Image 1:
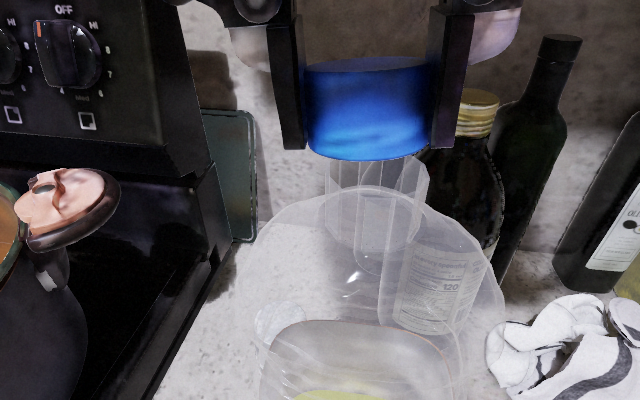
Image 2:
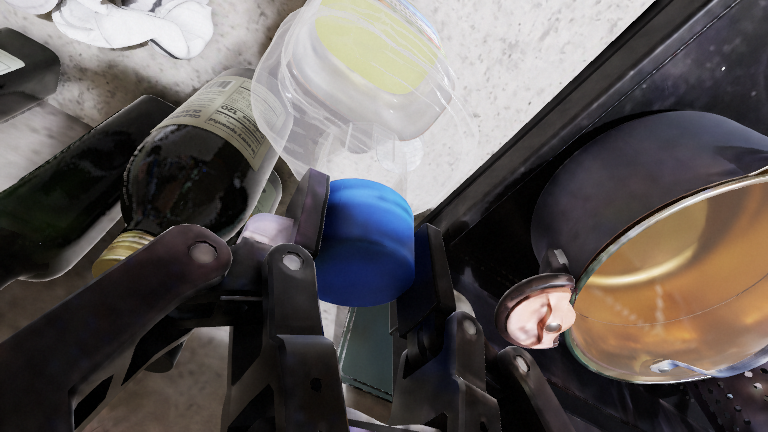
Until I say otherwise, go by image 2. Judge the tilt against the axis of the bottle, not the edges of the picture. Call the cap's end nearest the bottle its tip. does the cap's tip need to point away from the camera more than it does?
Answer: yes

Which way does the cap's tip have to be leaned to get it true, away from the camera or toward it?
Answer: Away

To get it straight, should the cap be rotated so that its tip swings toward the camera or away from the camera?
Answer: Away from the camera

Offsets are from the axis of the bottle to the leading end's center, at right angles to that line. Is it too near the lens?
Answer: No

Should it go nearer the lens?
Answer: Yes

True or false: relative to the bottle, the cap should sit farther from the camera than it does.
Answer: False
